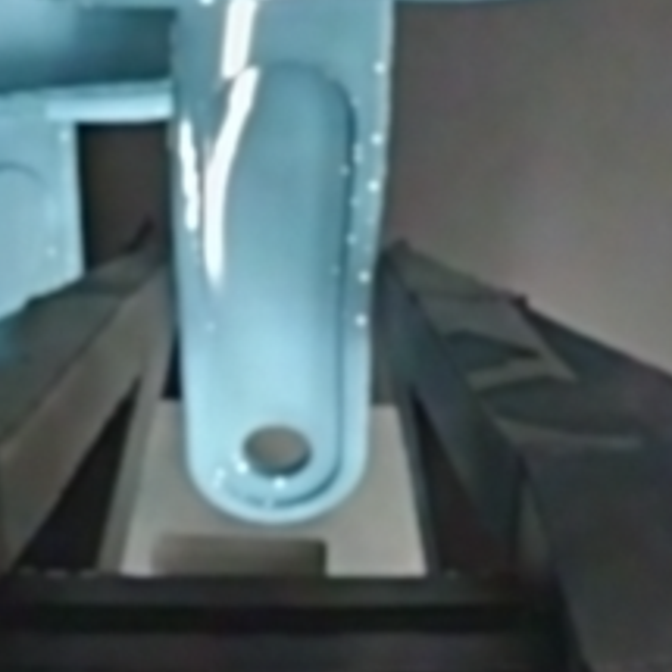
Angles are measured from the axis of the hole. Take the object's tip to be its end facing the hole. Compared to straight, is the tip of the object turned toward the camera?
Yes
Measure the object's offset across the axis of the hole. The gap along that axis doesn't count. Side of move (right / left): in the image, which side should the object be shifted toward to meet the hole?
Left
